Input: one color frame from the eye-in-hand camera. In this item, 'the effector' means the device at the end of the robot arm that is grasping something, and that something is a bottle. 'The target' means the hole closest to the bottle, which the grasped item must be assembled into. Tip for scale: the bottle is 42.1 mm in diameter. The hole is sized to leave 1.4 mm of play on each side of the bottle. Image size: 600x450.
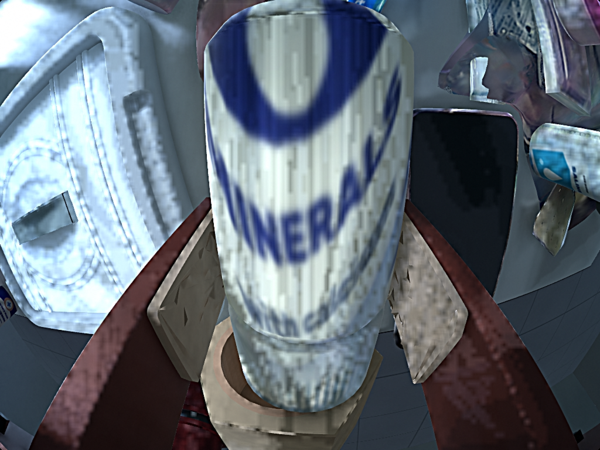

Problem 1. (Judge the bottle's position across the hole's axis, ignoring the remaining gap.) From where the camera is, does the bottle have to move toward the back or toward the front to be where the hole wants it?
back
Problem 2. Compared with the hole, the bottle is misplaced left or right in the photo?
Right
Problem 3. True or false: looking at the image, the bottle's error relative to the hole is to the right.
True
